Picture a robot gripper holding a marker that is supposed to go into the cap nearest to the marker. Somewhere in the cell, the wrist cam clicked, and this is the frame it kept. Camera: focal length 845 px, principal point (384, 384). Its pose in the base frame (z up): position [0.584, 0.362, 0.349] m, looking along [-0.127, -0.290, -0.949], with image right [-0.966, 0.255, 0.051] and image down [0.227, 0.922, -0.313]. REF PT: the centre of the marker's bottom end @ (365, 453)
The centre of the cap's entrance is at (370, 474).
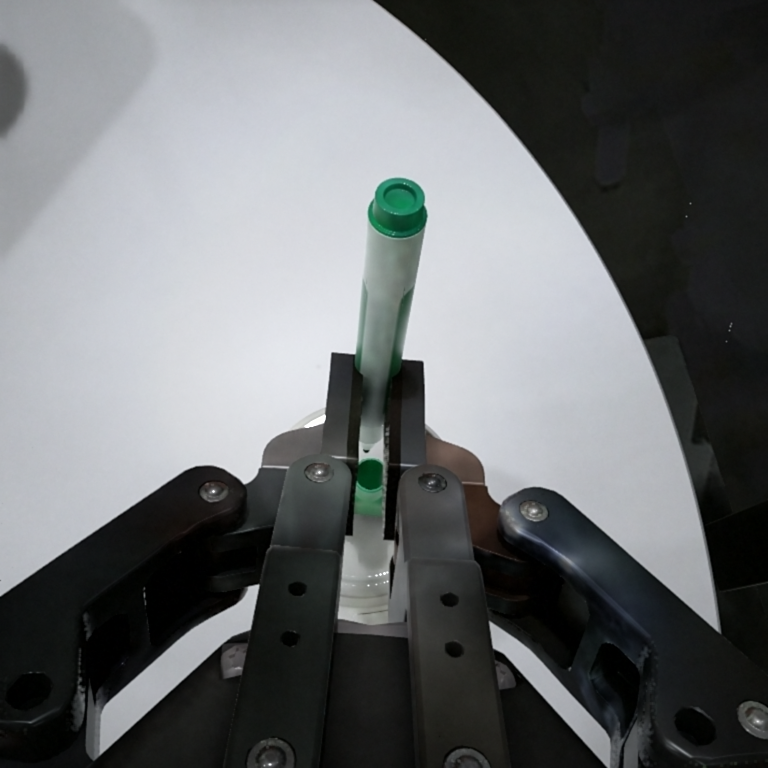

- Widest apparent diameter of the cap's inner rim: 31 px
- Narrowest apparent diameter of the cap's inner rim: 30 px
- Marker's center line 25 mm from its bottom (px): (371, 409)
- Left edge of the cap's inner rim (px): (355, 474)

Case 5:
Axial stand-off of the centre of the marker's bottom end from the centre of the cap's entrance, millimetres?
Unclear when looking along the axis: about 23 to 50 mm. A look from the side would help.
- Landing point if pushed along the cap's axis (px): (363, 474)

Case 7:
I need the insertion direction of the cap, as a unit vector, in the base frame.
[0.00, 0.00, -1.00]

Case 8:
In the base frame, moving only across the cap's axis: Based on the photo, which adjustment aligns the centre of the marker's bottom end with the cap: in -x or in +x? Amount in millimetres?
2.3 mm -x

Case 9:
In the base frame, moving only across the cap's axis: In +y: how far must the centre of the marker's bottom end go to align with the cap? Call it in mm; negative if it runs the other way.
0.5

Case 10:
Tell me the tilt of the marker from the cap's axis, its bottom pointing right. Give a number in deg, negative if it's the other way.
-1

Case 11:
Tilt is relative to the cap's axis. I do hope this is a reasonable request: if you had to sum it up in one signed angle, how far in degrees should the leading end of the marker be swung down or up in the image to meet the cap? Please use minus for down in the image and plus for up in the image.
+12°

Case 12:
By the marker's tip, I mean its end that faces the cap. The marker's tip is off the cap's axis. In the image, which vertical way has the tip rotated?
Down

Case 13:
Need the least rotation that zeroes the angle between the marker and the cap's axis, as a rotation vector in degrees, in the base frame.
[-11, 4, 0]

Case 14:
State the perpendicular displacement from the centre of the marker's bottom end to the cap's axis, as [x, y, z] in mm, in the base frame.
[-2.3, 0.5, 0.0]
